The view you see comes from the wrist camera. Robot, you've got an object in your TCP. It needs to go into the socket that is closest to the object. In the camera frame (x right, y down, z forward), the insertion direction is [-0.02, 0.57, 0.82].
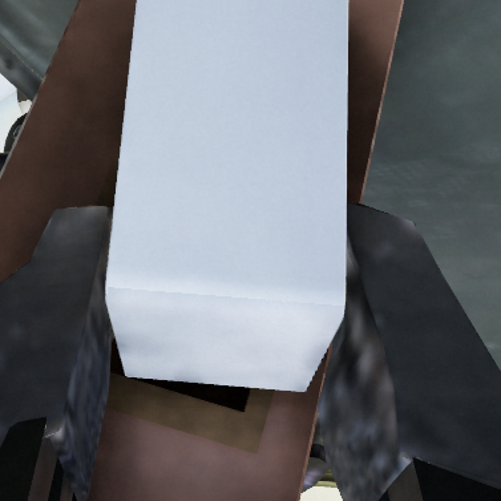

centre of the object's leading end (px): (223, 237)
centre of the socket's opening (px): (194, 248)
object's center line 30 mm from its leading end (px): (232, 142)
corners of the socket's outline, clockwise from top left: (151, 110), (312, 152), (247, 413), (60, 357)
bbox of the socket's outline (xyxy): [60, 110, 312, 413]
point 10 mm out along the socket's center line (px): (200, 211)
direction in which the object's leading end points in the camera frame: [0.05, 0.43, 0.90]
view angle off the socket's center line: 29°
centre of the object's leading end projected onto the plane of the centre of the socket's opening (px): (218, 262)
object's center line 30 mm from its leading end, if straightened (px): (249, 100)

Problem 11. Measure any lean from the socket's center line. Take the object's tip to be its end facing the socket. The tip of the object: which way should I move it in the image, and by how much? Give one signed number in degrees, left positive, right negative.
2°

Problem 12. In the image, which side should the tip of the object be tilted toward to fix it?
Left

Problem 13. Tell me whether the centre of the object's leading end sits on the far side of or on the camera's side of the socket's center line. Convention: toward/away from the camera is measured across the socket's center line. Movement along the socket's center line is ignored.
camera's side

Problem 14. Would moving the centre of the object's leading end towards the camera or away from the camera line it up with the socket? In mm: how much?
away, 1.5 mm

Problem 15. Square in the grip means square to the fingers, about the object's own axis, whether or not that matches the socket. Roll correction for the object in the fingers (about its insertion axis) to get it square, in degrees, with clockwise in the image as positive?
-3°

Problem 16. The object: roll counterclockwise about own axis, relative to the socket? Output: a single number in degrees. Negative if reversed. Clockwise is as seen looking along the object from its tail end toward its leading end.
11

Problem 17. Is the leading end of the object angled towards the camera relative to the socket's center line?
no

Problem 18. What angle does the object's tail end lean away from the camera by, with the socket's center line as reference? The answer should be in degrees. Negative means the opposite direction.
-10
